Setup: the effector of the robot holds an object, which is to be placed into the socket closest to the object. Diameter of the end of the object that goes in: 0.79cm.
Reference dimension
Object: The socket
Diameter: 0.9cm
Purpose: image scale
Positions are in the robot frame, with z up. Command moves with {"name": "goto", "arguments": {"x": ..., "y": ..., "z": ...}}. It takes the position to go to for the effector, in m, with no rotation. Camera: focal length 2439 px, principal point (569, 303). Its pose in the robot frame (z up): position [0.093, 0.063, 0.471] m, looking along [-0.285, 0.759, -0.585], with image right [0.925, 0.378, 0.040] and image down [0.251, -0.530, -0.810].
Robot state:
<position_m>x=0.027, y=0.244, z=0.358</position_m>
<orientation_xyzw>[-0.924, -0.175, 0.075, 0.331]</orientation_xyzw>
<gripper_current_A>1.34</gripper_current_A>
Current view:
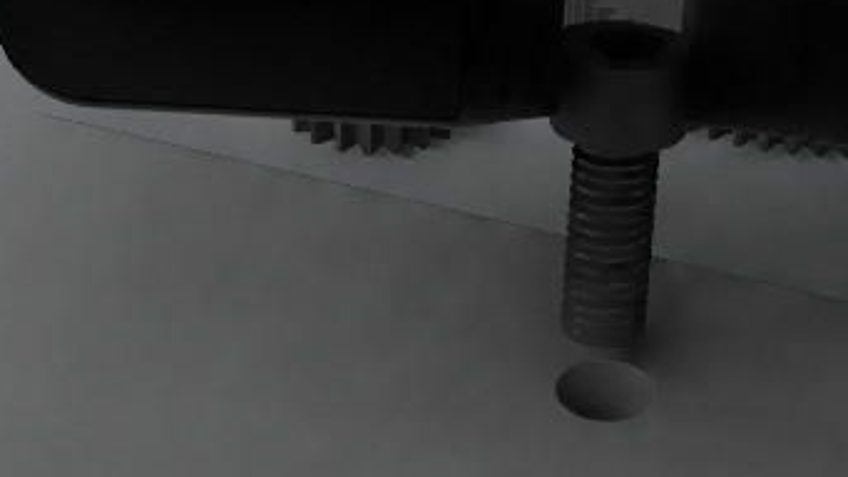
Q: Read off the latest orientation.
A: [-0.924, -0.175, 0.075, 0.331]
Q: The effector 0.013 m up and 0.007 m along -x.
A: {"name": "goto", "arguments": {"x": 0.020, "y": 0.244, "z": 0.371}}
